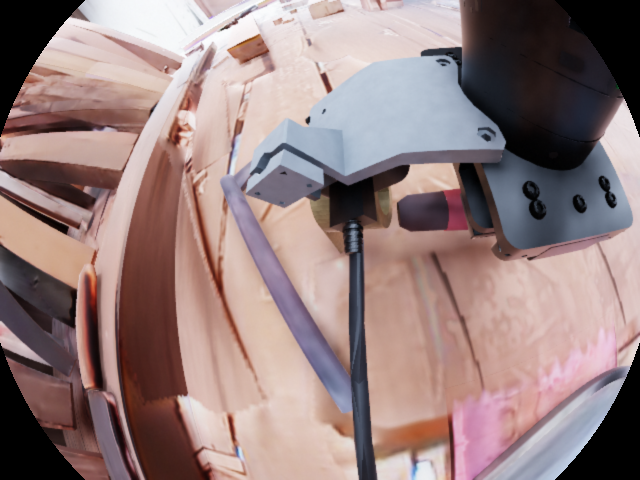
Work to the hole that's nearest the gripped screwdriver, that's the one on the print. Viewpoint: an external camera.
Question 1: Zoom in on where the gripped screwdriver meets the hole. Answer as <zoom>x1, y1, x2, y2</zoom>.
<zoom>360, 130, 510, 280</zoom>
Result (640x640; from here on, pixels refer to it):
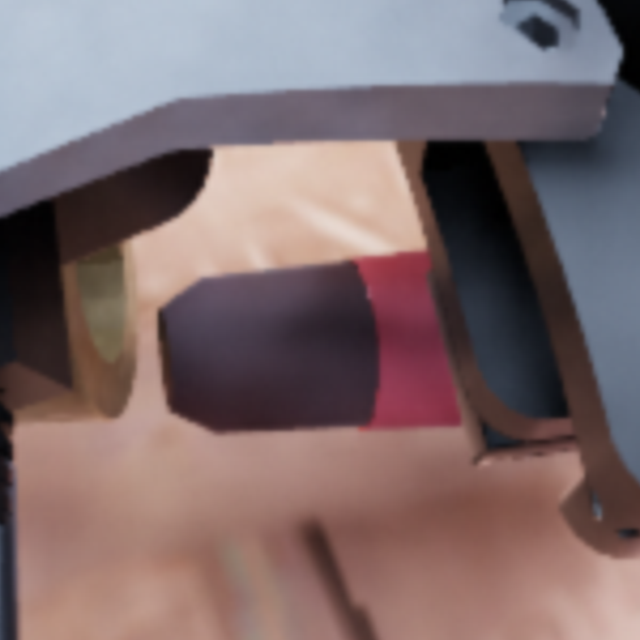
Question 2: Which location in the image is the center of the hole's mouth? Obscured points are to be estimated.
(101, 264)
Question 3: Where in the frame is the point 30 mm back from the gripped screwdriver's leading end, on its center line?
(352, 344)
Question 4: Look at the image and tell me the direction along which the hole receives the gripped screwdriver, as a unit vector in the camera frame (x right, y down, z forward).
[-0.86, 0.03, 0.52]
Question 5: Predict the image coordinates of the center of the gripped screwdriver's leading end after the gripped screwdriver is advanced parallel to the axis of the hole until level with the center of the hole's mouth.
(128, 362)
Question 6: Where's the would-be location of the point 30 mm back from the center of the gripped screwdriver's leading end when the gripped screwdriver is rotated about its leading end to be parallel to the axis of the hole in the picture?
(361, 347)
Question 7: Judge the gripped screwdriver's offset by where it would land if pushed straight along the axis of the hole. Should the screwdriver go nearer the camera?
Yes
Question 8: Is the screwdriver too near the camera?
No
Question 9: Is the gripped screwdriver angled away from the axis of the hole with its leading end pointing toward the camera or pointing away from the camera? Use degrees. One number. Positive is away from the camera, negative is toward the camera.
-17
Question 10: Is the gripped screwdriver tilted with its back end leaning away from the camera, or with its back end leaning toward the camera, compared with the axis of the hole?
Away
